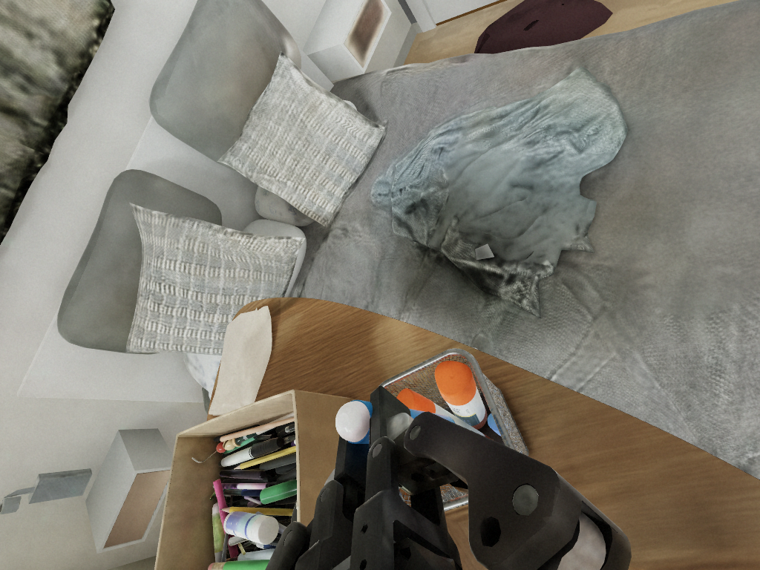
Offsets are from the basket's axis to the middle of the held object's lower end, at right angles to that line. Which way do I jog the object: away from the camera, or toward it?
away
